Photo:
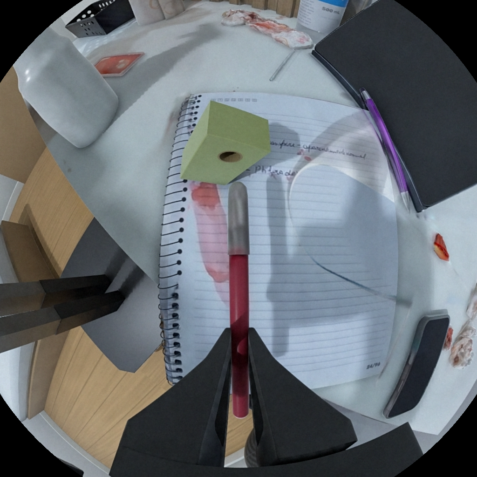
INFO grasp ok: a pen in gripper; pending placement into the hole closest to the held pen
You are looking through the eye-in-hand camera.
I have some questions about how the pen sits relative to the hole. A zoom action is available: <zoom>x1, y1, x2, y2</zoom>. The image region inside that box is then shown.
<zoom>180, 130, 310, 260</zoom>
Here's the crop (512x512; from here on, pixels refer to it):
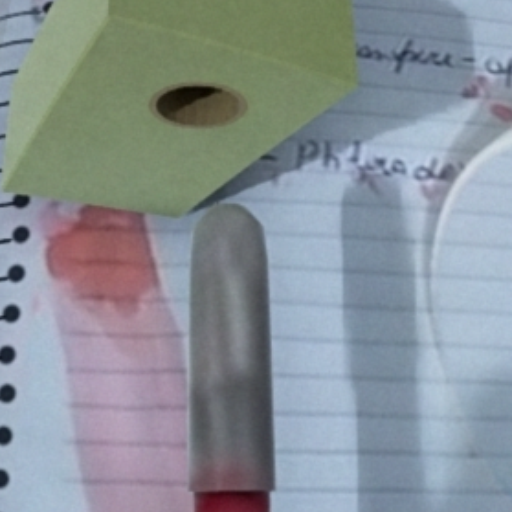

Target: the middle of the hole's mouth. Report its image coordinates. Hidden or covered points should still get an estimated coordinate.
x=198, y=106

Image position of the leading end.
x=228, y=207

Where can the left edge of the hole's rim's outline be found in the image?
x=155, y=106

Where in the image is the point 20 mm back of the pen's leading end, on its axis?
x=229, y=341

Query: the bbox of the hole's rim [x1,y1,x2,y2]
[155, 85, 240, 125]

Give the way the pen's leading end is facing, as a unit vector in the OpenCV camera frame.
[-0.01, -0.99, 0.13]

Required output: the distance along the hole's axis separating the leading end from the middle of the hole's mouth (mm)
13.9 mm

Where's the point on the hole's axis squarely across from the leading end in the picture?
x=196, y=193

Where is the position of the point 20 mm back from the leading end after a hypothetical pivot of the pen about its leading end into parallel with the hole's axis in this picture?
x=227, y=342

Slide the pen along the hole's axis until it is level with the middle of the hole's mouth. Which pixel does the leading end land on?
x=228, y=123

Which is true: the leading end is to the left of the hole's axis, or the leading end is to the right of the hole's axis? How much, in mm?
Right, 4.4 mm

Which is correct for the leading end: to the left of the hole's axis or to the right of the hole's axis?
Right

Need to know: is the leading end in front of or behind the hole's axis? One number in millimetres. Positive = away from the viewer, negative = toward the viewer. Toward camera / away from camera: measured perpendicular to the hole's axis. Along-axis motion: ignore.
5.2

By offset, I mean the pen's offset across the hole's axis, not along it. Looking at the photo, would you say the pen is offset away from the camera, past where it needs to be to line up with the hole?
Yes

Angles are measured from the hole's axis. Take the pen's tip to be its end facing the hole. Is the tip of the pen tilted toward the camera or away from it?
away

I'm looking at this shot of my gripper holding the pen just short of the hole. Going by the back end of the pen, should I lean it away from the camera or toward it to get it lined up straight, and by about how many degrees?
Away from the camera, 2.1°

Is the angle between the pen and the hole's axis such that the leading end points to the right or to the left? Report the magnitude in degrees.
Left, 0.8°
